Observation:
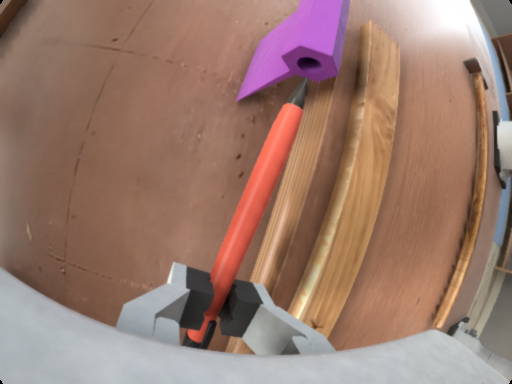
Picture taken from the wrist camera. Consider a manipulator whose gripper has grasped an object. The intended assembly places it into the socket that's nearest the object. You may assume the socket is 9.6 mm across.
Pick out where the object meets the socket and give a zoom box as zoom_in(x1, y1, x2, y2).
zoom_in(260, 20, 390, 150)
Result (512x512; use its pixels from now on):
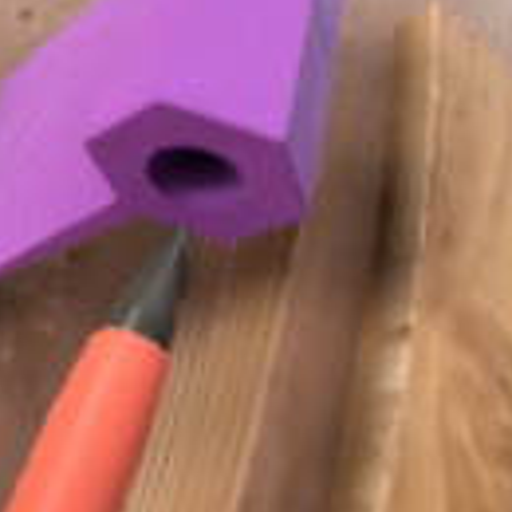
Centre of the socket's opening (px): (196, 178)
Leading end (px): (185, 224)
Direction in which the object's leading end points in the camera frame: [0.39, -0.92, -0.08]
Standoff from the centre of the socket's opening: 5.3 mm
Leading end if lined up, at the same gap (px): (184, 221)
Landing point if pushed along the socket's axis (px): (196, 181)
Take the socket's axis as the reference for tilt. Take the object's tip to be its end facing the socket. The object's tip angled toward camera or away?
toward
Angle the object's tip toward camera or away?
away
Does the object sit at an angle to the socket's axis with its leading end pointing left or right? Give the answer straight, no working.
Right
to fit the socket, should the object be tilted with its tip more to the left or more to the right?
left
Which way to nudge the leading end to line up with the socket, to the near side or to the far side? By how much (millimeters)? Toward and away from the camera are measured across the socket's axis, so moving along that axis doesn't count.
0.4 mm to the near side
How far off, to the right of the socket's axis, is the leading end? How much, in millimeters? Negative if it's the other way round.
0.1
